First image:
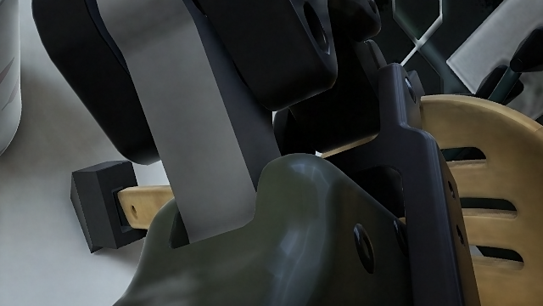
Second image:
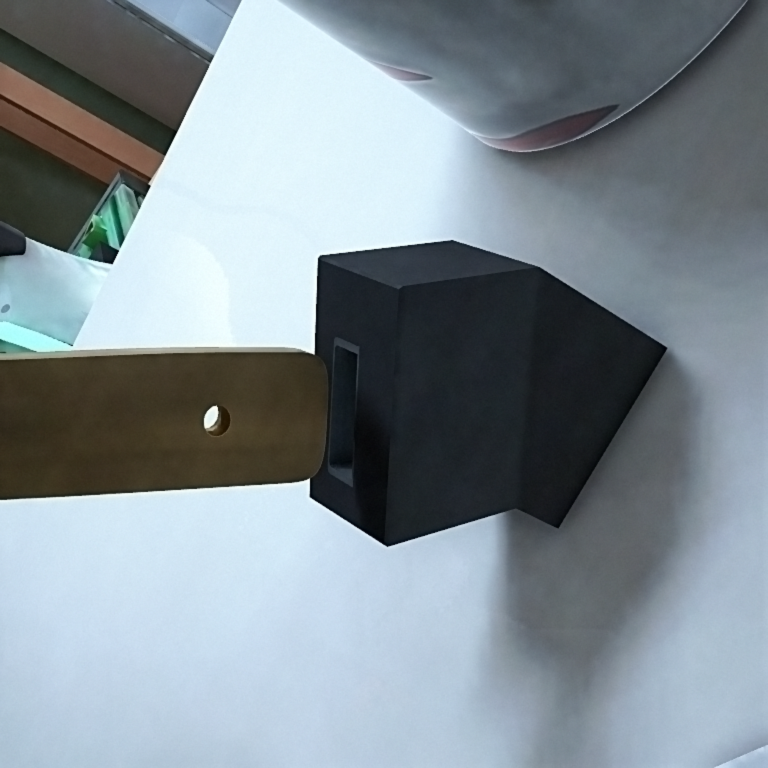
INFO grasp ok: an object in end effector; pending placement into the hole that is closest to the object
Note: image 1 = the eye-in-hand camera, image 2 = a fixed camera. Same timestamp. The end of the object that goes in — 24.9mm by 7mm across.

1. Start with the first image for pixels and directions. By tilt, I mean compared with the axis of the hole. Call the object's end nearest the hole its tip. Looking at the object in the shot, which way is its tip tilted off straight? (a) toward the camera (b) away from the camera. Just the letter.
b
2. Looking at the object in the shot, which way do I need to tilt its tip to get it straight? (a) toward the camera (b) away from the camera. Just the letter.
a
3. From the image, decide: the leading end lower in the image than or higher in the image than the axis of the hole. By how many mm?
Higher, 1.1 mm
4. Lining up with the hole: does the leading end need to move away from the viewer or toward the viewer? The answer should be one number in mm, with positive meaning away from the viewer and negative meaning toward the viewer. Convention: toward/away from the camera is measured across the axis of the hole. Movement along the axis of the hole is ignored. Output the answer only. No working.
-0.3
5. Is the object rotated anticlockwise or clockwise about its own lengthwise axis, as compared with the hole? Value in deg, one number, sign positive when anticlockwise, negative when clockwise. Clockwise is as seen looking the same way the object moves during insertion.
7
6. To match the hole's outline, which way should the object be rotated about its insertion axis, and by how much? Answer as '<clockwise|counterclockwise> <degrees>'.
clockwise 7
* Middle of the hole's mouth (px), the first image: (122,209)
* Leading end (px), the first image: (127,208)
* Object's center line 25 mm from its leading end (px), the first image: (140,208)
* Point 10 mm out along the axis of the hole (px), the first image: (130,210)
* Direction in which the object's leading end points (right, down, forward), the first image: [-0.52, 0.08, 0.85]
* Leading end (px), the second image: (319,413)
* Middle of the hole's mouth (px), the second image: (342,411)
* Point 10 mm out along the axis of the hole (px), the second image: (299,420)
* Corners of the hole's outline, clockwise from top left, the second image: (334,343), (357,354), (351,479), (329,465)
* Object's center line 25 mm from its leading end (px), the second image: (194,418)
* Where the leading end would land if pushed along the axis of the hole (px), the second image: (345,408)
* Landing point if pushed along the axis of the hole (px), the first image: (122,208)
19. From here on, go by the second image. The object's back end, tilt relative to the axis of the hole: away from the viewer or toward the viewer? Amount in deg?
Away, 7°
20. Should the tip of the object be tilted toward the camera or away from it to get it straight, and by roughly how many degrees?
Away from the camera, 7°
